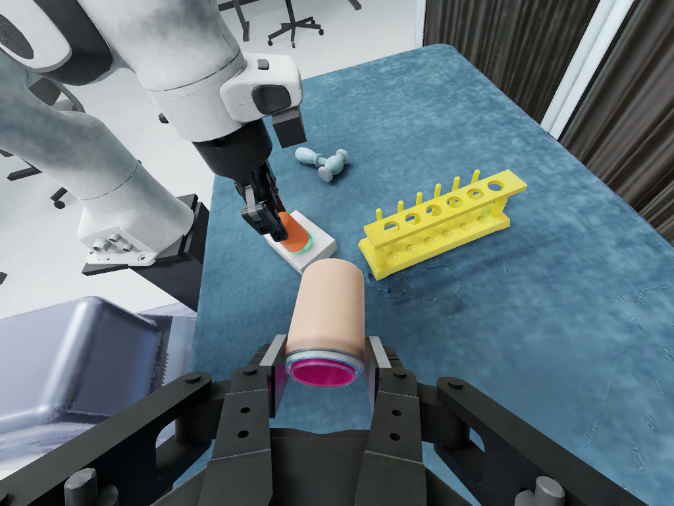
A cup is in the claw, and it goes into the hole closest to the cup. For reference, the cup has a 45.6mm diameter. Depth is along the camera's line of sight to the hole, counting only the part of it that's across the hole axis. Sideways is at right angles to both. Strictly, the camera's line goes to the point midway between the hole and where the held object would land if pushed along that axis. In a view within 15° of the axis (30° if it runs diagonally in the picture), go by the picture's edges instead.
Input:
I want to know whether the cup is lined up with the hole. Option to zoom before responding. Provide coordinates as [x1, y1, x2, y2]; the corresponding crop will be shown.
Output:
[250, 200, 350, 300]
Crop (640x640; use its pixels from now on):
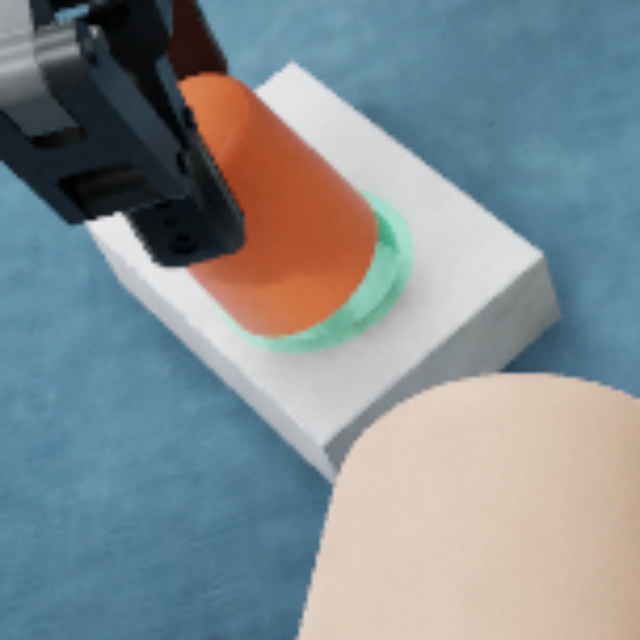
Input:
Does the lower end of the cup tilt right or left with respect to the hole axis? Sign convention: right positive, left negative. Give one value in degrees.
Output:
+14
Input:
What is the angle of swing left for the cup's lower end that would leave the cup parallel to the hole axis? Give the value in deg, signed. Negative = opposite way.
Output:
+14
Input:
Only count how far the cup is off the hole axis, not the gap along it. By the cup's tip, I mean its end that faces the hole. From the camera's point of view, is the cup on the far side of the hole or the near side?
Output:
The near side
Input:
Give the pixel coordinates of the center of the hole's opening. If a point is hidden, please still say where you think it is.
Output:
(313,267)
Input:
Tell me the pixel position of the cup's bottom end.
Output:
(299,259)
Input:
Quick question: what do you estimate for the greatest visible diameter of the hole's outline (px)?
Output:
175 px
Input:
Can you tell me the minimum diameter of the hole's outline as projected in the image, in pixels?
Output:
133 px
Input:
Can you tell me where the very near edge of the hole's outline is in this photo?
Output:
(343,329)
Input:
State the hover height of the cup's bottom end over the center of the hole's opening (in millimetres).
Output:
17.1 mm
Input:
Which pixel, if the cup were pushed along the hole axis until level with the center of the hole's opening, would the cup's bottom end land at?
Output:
(318,298)
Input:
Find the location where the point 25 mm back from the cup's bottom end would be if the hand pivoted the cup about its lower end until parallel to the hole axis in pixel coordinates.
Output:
(270,197)
